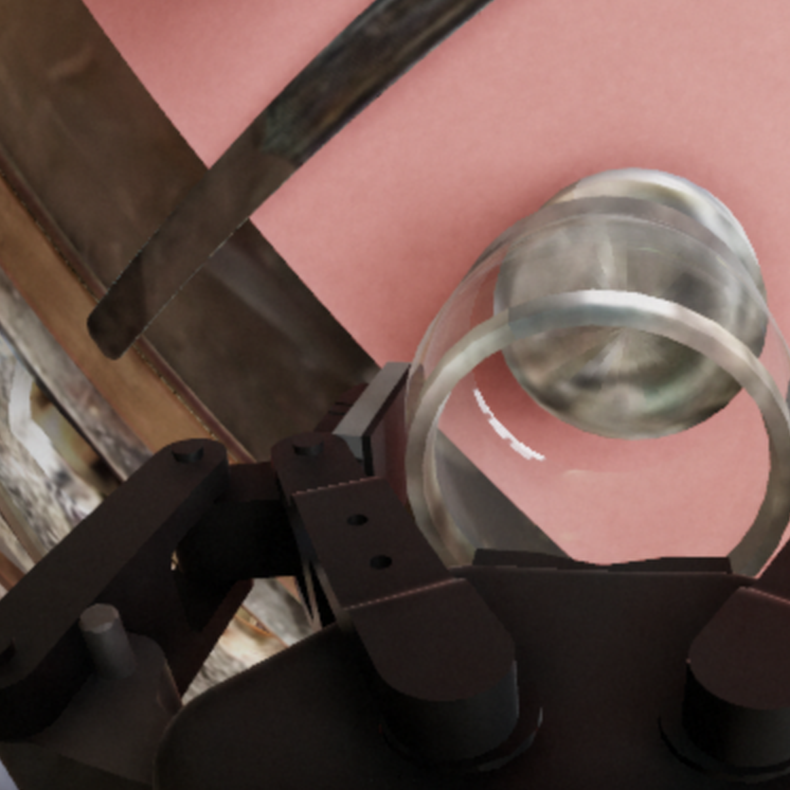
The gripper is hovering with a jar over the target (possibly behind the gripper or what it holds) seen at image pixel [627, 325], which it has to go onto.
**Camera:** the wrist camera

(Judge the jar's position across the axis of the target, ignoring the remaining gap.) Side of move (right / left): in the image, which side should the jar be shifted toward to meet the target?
Right
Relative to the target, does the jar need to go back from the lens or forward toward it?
Forward toward the lens, 4.9 mm.
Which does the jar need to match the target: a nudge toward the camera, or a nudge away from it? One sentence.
It needs a nudge toward the camera.
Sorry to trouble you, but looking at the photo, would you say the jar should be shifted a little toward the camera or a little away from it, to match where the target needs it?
toward
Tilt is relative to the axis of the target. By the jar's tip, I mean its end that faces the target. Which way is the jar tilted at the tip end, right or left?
Left
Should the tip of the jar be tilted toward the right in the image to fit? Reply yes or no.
yes
